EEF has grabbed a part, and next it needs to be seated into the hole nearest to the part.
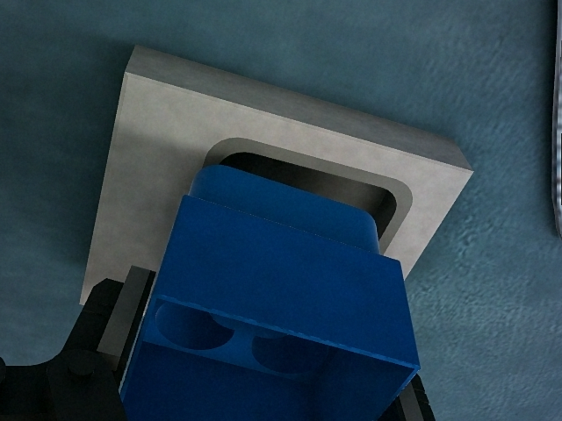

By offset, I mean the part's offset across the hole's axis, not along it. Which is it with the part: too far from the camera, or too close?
Too close to the camera, 1 mm.

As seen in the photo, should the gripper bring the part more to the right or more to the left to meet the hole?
It should bring it more to the right.

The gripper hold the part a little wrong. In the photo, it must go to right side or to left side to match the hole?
Right side

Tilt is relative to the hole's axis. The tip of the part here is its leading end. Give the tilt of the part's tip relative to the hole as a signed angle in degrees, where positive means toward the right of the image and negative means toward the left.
+6°

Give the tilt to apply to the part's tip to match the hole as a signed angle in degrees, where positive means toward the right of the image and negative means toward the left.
-6°

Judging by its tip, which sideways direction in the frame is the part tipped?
Right
